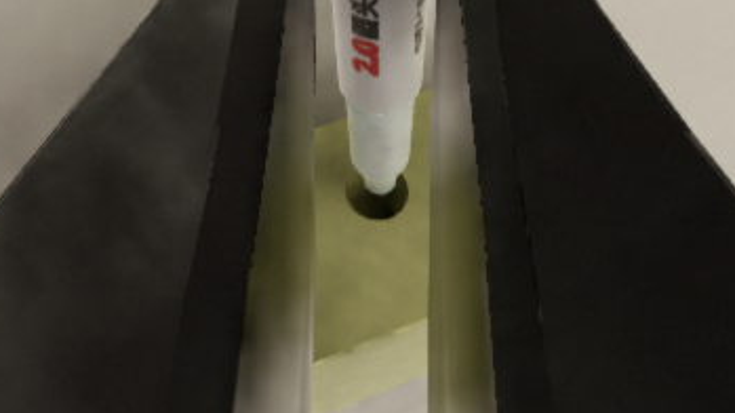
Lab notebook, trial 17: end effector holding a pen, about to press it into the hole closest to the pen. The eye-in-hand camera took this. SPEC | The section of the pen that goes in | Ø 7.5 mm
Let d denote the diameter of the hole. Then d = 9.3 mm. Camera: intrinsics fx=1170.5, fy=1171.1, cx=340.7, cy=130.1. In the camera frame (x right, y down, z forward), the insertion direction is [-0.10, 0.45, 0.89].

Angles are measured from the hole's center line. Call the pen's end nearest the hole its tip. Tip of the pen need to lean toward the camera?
Yes

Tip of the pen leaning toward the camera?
No

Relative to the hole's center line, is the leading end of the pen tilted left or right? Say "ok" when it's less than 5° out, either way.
Right

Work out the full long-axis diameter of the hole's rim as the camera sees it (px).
64 px

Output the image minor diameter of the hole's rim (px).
58 px

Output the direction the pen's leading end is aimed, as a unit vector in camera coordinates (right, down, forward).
[0.03, 0.45, 0.89]

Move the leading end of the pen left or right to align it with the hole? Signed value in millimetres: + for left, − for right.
0

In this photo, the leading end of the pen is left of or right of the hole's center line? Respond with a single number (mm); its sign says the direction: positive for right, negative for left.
0

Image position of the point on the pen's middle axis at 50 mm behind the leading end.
[380, 1]

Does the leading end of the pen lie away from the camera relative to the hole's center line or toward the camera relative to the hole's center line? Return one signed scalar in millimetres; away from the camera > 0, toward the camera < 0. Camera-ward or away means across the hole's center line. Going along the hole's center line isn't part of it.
0

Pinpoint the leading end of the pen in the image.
[379, 191]

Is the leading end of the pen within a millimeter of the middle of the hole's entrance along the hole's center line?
Yes

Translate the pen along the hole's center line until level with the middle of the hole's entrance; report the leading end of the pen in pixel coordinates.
[379, 193]

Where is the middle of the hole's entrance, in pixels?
[376, 190]

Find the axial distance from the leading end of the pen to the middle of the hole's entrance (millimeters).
1 mm
